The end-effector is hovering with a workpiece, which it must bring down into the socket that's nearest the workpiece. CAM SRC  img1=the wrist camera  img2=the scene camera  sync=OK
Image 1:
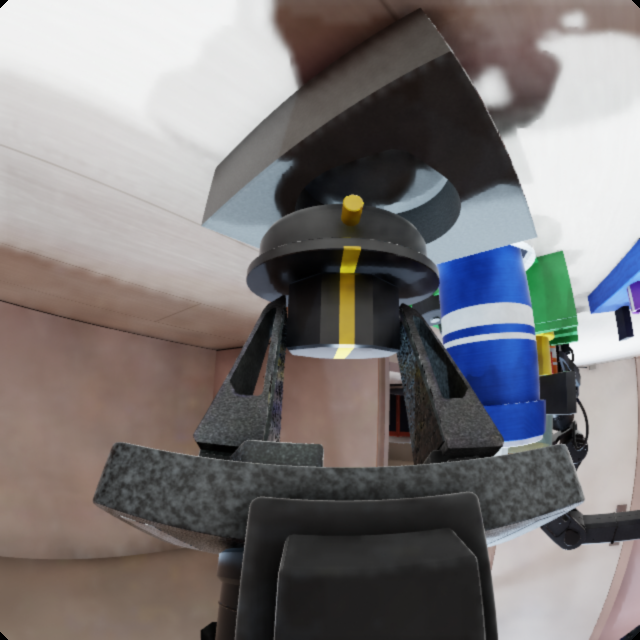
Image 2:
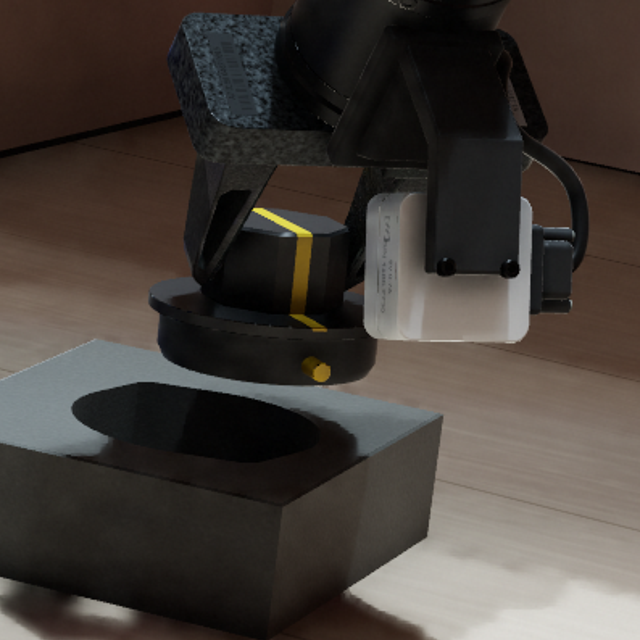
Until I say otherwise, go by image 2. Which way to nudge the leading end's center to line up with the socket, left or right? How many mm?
19.6 mm left
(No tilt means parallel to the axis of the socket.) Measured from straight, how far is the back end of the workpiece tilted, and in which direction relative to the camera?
2°, away from the camera
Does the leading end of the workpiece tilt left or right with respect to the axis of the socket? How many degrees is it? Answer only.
1° right
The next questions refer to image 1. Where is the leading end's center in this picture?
(343, 246)
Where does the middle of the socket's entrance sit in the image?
(378, 216)
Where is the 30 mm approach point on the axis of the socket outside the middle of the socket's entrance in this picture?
(382, 272)
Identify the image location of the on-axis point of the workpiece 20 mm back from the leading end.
(342, 290)
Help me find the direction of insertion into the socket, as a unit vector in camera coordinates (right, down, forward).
[0.03, -0.97, 0.25]
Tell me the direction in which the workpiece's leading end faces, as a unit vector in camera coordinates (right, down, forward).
[0.03, -0.98, 0.21]
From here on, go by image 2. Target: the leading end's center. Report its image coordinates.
(265, 362)
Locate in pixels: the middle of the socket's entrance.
(196, 421)
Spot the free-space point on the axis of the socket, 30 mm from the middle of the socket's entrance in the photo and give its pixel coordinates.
(206, 330)
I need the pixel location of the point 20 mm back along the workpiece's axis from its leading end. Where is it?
(271, 301)
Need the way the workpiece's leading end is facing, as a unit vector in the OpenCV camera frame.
[-0.09, 0.96, 0.25]
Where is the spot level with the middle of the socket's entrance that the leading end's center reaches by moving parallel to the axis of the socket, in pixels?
(257, 428)
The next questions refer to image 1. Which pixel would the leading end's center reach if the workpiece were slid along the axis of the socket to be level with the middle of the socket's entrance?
(342, 205)
